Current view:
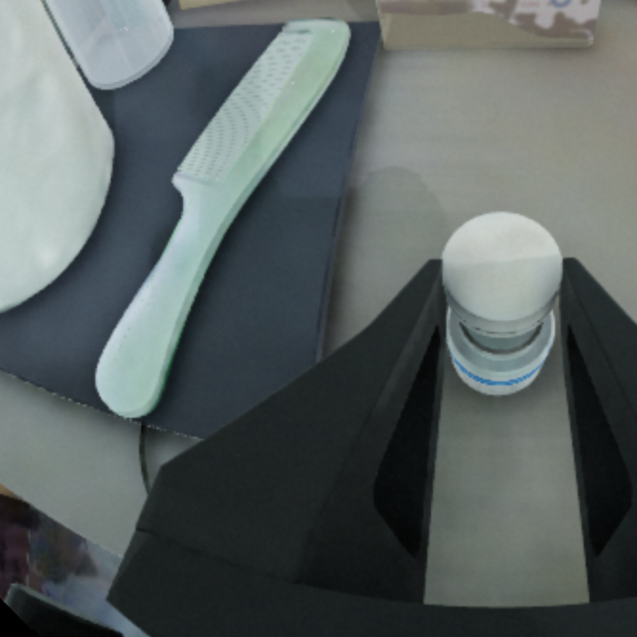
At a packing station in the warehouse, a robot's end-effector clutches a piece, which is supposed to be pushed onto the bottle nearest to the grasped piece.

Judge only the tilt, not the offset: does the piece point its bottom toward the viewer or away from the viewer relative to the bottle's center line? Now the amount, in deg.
2° away

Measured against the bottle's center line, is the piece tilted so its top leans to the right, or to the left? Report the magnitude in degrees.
0°

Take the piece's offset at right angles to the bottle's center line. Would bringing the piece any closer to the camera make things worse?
No

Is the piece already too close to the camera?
No

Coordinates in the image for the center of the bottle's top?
(501, 314)

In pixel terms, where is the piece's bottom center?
(501, 283)

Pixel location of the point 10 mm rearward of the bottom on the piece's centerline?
(502, 267)

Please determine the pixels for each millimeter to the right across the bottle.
4.1

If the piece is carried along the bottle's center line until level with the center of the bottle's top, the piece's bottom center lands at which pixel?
(500, 293)
